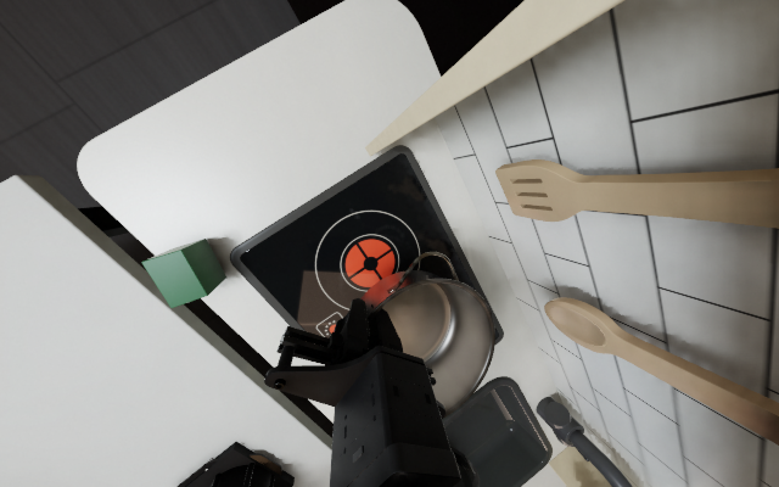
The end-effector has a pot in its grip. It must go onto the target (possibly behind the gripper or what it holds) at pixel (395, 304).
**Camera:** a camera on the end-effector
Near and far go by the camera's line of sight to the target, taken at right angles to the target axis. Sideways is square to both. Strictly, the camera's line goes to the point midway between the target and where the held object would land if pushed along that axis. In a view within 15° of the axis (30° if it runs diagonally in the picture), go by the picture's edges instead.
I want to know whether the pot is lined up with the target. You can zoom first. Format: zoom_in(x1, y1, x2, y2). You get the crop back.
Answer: zoom_in(190, 57, 620, 487)
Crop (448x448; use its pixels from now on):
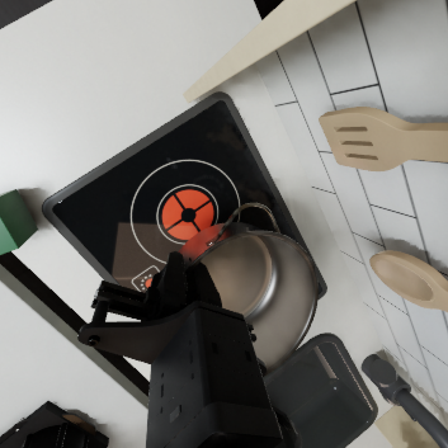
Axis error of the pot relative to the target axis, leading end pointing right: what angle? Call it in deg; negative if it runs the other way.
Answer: -4.4
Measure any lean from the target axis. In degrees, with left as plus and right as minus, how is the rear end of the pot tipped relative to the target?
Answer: -4.4°
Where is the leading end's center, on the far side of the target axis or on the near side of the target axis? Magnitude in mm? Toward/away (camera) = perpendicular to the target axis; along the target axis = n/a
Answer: far side, 2.1 mm
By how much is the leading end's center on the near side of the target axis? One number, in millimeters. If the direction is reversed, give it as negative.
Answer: -2.1
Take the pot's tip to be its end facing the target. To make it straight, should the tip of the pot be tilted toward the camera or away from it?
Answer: The tip should be tilted 2.1° toward the camera.
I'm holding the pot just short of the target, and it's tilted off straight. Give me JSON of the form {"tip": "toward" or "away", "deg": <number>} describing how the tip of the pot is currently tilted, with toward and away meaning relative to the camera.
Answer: {"tip": "away", "deg": 2.1}
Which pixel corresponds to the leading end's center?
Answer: [223, 277]
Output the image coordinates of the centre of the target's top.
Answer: [214, 257]
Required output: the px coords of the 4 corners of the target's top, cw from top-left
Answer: [49, 208], [223, 97], [323, 290], [206, 379]
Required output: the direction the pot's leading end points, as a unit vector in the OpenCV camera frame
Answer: [-0.31, -0.16, 0.94]
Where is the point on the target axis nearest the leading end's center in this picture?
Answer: [224, 275]
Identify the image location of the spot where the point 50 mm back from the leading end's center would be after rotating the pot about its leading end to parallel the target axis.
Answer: [245, 315]
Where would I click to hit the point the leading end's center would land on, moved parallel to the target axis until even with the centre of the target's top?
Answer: [213, 260]
